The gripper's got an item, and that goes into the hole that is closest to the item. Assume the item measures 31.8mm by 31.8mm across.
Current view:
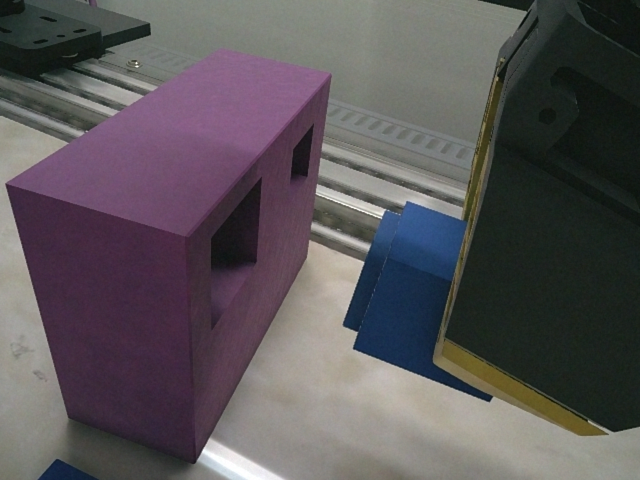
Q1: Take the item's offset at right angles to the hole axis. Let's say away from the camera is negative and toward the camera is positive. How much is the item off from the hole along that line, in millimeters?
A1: -4.1 mm

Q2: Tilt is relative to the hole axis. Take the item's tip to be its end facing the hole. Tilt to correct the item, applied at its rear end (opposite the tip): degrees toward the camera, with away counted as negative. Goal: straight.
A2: 3.3°

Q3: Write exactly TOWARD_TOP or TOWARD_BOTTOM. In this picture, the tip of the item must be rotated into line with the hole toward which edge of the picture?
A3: TOWARD_BOTTOM

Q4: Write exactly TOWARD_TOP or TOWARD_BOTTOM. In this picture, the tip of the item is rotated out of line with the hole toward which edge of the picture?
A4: TOWARD_TOP

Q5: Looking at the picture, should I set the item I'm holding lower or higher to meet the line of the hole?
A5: lower
